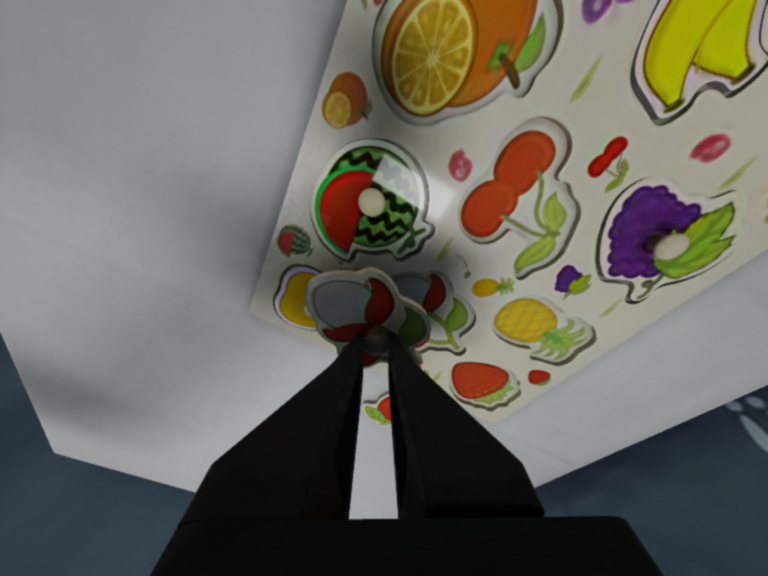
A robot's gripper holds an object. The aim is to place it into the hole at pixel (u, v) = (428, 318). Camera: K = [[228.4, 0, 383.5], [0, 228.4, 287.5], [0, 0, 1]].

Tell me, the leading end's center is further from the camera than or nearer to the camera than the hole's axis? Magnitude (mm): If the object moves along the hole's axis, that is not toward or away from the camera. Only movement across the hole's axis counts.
Nearer, 19 mm
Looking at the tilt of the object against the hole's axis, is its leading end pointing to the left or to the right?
Left
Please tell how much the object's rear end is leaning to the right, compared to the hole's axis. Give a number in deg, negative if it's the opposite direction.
4
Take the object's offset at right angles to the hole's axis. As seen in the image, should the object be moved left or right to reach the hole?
Right
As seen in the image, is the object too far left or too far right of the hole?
Too far left
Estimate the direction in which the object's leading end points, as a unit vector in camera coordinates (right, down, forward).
[-0.01, -0.57, 0.82]
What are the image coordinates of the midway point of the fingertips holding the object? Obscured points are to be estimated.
[375, 341]
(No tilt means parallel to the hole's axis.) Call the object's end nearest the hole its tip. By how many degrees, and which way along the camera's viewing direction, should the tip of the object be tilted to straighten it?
6° away from the camera
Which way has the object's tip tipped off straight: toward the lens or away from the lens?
Toward the lens, by 6°.
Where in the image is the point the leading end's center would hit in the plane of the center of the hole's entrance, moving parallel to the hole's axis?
[378, 294]
